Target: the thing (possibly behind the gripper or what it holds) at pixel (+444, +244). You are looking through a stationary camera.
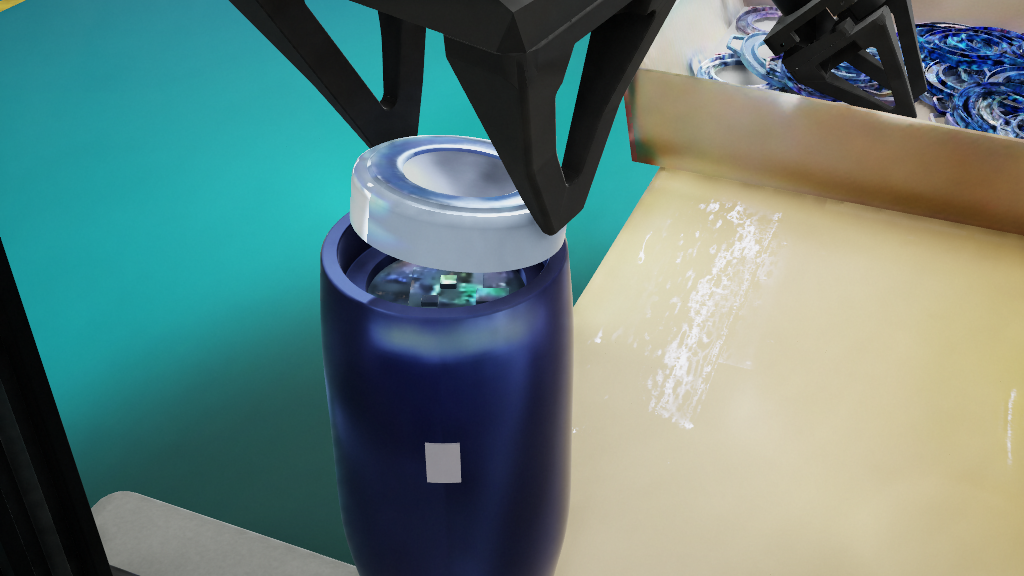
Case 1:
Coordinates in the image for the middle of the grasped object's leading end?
(458, 221)
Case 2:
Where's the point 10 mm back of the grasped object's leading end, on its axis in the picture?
(461, 188)
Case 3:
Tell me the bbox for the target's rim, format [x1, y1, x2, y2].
[337, 191, 550, 307]
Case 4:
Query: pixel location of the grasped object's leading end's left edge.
(349, 212)
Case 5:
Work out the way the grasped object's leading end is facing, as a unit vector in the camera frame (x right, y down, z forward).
[-0.12, 0.87, 0.47]
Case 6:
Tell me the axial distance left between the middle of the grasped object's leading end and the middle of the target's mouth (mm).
12.7
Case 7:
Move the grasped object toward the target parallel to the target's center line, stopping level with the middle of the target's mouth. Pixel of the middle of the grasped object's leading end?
(459, 259)
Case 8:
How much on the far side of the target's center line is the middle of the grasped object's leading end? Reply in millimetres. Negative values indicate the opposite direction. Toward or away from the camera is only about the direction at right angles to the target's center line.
-8.1
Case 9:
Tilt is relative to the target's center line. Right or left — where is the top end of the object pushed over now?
It is pushed over to the right.
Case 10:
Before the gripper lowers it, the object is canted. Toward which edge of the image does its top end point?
Right
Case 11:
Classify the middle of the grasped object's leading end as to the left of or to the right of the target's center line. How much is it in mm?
4.1 mm right
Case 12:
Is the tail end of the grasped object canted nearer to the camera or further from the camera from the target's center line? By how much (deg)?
6.6° further
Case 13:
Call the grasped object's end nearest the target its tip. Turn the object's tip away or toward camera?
away
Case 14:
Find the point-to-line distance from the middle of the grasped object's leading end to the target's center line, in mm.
9.1
